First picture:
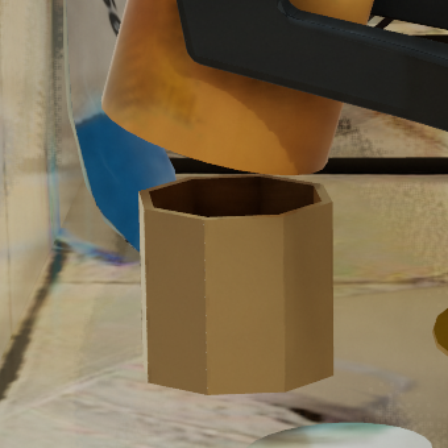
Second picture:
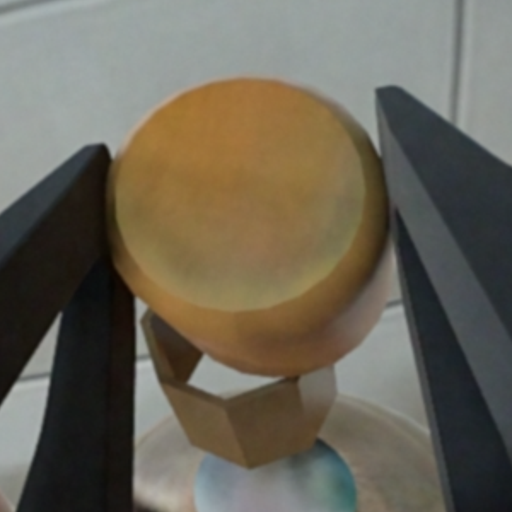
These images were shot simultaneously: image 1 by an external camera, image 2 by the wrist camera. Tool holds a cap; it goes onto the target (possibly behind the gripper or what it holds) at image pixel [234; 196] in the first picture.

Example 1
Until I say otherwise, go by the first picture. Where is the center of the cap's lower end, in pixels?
[214, 131]

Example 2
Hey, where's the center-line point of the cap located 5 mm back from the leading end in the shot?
[223, 98]

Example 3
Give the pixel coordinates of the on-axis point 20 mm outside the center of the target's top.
[232, 56]

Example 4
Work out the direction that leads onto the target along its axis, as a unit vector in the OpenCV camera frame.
[0.02, 0.96, 0.29]

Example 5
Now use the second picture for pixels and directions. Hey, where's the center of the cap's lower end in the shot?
[275, 263]

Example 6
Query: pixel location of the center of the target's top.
[232, 320]

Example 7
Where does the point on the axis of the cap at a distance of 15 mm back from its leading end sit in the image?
[264, 228]

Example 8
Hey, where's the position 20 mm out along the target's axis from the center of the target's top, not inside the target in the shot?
[209, 243]

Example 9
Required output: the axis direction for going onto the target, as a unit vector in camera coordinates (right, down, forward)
[0.09, 0.65, 0.75]

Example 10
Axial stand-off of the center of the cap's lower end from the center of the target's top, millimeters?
7.6 mm

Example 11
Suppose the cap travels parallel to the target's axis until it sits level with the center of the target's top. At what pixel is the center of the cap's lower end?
[281, 291]

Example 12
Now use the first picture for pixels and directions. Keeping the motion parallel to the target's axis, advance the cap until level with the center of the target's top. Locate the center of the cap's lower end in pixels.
[215, 183]

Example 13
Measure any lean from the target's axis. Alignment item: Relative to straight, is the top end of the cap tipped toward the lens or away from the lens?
The top end is tipped 3.8° toward the lens.

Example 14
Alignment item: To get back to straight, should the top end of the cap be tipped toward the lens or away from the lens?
The top end should be tipped 3.8° away from the lens.

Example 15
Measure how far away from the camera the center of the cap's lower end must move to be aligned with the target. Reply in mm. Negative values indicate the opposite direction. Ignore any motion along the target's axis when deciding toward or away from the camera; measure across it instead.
-8.3

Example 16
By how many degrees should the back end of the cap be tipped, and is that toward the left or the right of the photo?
16.1°, toward the left.

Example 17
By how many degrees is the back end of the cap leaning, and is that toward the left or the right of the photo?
16.1°, toward the right.

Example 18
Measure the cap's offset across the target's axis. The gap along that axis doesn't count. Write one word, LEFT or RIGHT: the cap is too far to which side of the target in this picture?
LEFT

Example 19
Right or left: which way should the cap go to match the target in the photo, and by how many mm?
Right, 2.8 mm

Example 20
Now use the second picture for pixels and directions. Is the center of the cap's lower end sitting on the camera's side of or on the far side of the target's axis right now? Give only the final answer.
Far side

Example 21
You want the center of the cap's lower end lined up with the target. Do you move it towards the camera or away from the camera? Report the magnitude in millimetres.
3.0 mm towards
